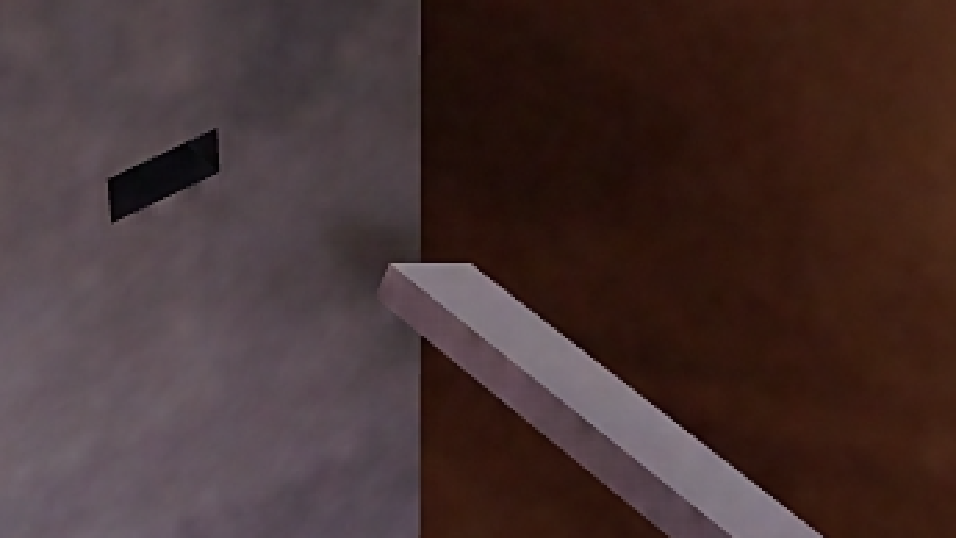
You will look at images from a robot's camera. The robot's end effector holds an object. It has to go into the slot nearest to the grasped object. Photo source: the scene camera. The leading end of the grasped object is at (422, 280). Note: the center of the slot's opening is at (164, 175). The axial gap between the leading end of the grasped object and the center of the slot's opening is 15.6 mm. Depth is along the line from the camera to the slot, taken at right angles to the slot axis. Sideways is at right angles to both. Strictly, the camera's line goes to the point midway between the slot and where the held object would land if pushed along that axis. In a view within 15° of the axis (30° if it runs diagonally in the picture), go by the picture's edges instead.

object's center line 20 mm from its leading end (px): (701, 501)
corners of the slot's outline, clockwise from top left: (107, 179), (217, 127), (219, 172), (111, 223)
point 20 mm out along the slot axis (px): (391, 372)
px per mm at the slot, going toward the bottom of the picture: 18.3
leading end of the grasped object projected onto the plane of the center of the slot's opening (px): (245, 134)
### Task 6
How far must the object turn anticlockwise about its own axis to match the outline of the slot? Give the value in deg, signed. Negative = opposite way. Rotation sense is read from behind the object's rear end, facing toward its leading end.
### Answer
29
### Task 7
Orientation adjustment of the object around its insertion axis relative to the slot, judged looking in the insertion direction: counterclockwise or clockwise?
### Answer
counterclockwise
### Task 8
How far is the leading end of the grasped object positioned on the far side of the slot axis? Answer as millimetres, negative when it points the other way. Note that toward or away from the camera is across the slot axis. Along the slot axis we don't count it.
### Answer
2.8
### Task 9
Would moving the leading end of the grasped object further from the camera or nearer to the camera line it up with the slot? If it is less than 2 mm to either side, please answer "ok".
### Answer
nearer
